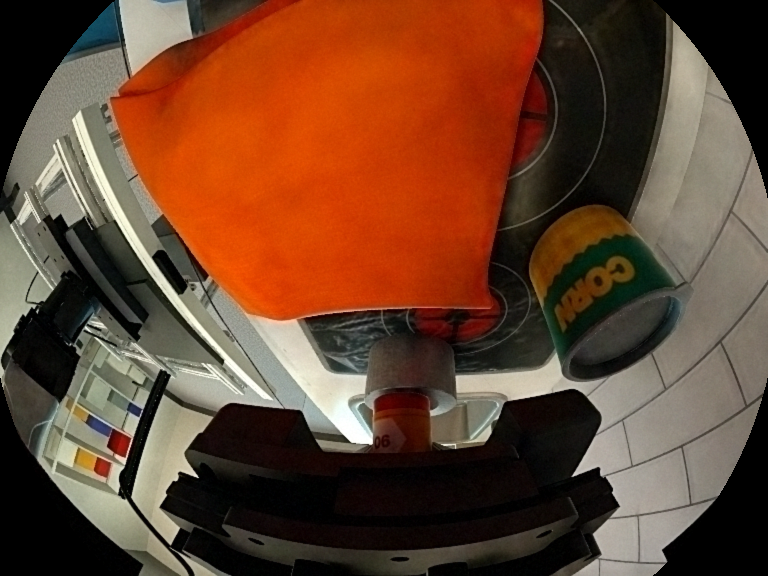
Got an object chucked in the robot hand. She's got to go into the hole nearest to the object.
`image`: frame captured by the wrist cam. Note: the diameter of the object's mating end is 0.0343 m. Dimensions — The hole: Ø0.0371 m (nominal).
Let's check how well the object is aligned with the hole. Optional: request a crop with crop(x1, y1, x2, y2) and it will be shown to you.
crop(300, 330, 460, 490)
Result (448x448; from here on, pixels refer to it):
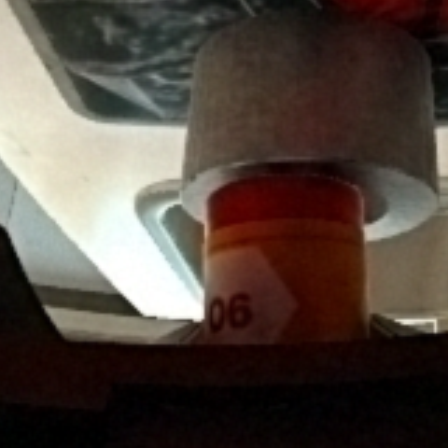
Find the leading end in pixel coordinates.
[283, 196]
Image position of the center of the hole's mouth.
[309, 209]
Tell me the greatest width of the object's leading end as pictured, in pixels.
154 px
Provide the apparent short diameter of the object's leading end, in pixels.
51 px
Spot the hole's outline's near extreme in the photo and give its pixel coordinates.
[311, 180]
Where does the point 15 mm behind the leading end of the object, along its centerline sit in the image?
[285, 262]
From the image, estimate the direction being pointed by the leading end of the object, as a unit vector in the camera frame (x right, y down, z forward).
[0.00, -0.73, 0.68]
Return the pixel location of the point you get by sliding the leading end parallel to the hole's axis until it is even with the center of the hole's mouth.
[284, 190]
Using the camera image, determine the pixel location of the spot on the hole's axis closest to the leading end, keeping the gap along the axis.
[309, 215]
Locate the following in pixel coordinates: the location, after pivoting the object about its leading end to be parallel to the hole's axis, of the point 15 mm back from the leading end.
[280, 261]
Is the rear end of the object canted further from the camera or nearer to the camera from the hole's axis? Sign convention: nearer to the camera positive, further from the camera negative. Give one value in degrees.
-1
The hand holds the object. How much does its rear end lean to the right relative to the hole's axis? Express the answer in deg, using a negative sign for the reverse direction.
4
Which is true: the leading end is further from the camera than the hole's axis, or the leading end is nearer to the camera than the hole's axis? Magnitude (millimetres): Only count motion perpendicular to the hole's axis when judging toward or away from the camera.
Nearer, 12.4 mm
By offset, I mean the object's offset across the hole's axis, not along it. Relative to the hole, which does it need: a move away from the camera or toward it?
away
